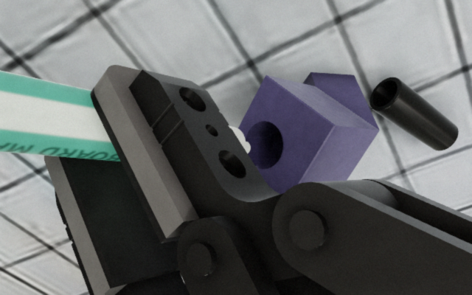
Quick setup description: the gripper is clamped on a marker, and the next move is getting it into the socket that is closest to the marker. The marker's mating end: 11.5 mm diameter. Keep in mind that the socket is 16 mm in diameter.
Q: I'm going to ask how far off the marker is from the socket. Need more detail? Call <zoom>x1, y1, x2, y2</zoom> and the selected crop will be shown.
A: <zoom>220, 100, 330, 210</zoom>
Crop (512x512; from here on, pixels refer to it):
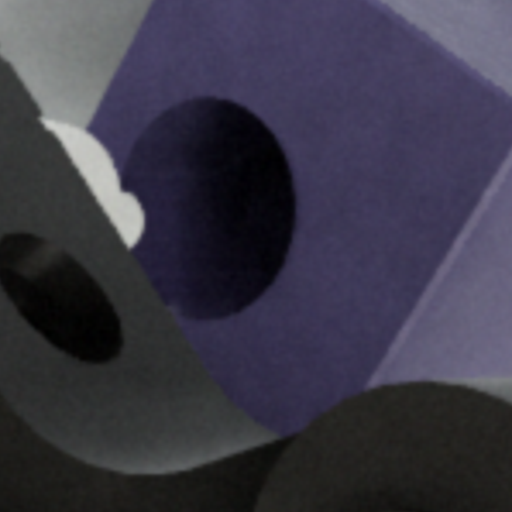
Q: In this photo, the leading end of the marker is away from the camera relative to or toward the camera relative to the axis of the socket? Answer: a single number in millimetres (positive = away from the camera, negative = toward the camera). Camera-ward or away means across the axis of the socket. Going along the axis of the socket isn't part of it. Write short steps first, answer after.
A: Leading end at (137,224), socket at (203,208)
Gap along the axis ≈ 11.8 mm
Pushed straight in, it lands at (242,227)
Its miss has a component of 40.2 px toward the camera
Scale that way ≈ 11.26 px/mm
Offset = 40.2 / 11.26 = 3.6 mm
Answer: -3.6
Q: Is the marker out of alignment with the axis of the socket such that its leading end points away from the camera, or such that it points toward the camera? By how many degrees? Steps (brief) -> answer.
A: If it were straight, the marker would be seen about 39° from end-on
It's seen about 38° from end-on
Its tail end leans 39 - 38 = 1° toward the camera, so its leading end points away from the camera
Answer: Away, 1°
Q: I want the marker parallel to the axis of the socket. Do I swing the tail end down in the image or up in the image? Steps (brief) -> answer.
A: Leading end at (137,224)
10 mm back along its center line: (41,210)
If it were straight, that would be at (37,222)
The difference has a component of 12.3 px up in the image
At about 15.92 px/mm, that's 12.3 / 15.92 = 0.8 mm
Its tail end leans asin(0.8 / 10) = 5° that way, so its leading end points down in the image
Answer: Down
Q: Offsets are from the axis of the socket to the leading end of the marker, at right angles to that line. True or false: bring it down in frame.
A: False
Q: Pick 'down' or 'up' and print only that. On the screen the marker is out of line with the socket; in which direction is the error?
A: down
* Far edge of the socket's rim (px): (116,206)
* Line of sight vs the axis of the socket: 37°
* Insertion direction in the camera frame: [0.65, 0.02, 0.76]
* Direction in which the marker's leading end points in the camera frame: [0.63, 0.09, 0.77]
